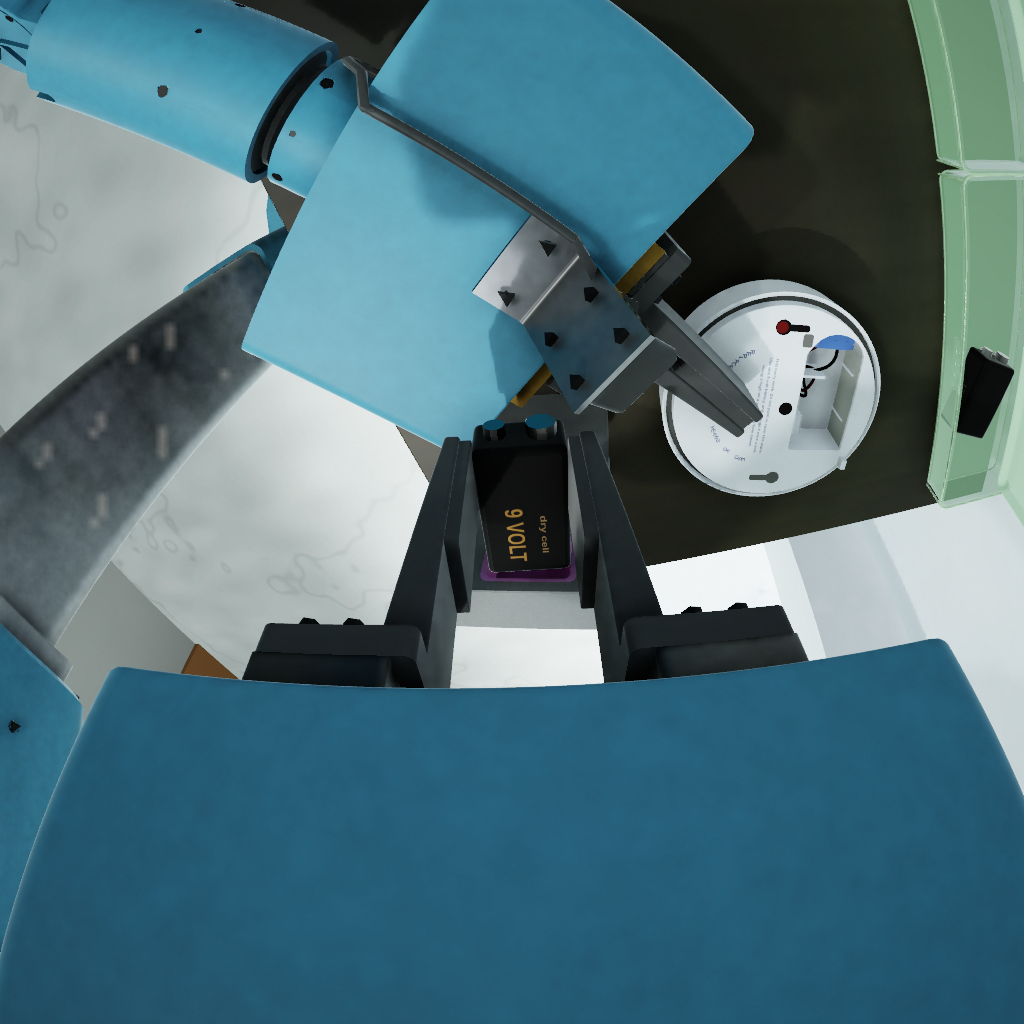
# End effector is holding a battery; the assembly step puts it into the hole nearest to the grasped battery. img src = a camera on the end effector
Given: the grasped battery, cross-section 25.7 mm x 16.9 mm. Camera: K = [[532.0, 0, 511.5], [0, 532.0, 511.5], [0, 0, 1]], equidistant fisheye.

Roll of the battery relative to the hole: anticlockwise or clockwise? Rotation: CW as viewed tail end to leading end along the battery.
anticlockwise
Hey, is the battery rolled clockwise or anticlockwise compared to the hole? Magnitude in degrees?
7° anticlockwise
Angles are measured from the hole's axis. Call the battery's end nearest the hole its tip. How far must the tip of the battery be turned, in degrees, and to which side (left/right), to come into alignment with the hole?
2 degrees, right
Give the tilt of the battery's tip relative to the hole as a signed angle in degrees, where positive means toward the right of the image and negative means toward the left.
-2°
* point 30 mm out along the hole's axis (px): (519, 485)
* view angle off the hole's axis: 44°
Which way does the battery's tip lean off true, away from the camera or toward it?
Toward
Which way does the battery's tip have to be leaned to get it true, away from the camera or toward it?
Away
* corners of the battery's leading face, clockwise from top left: (491, 539), (567, 534), (571, 570), (489, 575)
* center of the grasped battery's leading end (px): (529, 554)
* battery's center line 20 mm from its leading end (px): (525, 505)
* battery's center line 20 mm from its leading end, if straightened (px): (523, 507)
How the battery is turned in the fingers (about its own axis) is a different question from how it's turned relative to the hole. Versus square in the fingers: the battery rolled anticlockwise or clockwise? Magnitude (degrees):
0°
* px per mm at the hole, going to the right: 3.1
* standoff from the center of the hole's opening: 2 mm
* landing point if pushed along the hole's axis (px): (530, 557)
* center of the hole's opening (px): (530, 557)
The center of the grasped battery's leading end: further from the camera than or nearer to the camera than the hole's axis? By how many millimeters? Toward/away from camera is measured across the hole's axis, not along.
0 mm
